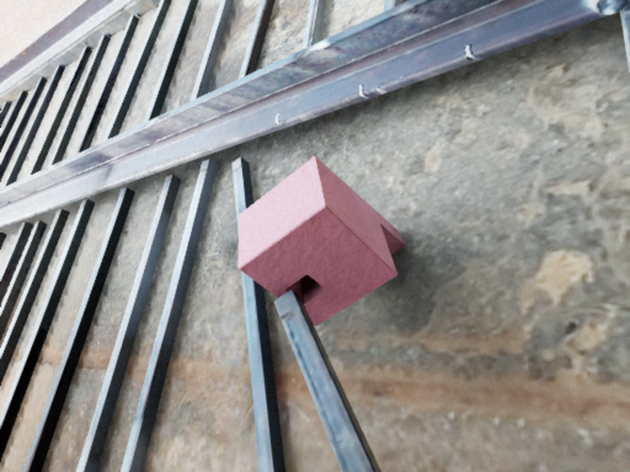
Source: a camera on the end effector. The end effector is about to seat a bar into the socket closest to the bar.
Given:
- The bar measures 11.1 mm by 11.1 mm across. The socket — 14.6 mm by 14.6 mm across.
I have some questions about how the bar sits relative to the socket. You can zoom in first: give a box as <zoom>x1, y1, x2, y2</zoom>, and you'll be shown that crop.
<zoom>220, 240, 350, 370</zoom>
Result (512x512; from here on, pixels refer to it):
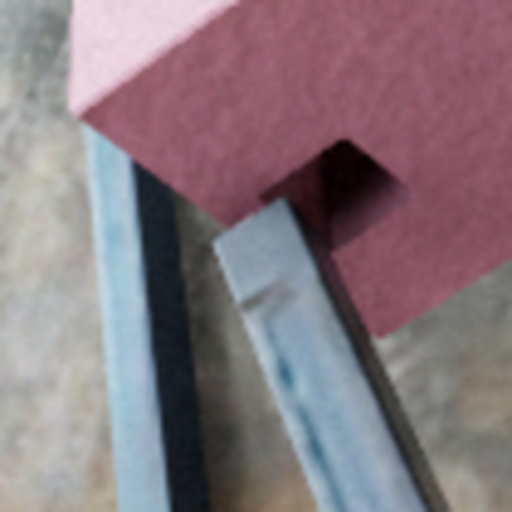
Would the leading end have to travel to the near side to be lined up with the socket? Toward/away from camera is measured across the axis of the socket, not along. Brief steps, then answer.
Leading end at (268, 239), socket at (337, 196)
Gap along the axis ≈ 4.1 mm
Pushed straight in, it lands at (266, 216)
Its miss has a component of 11.4 px to the far side
Scale that way ≈ 5.64 px/mm
Offset = 11.4 / 5.64 = 2.0 mm
Answer: Yes
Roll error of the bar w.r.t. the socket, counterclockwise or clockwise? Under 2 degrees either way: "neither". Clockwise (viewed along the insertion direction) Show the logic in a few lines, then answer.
Across its leading end, its midline runs from (231, 263) to (306, 216)
Matched to the socket, that would run from (236, 267) to (301, 211)
So it's rolled about 13° clockwise
Answer: Clockwise
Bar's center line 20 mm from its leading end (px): (318, 354)
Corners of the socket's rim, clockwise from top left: (255, 196), (345, 136), (419, 196), (330, 254)
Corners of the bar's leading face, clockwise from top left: (209, 239), (285, 191), (326, 239), (251, 286)
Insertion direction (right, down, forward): [-0.11, -0.62, 0.78]
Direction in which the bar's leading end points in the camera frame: [-0.33, -0.57, 0.75]
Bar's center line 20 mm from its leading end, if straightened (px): (279, 363)
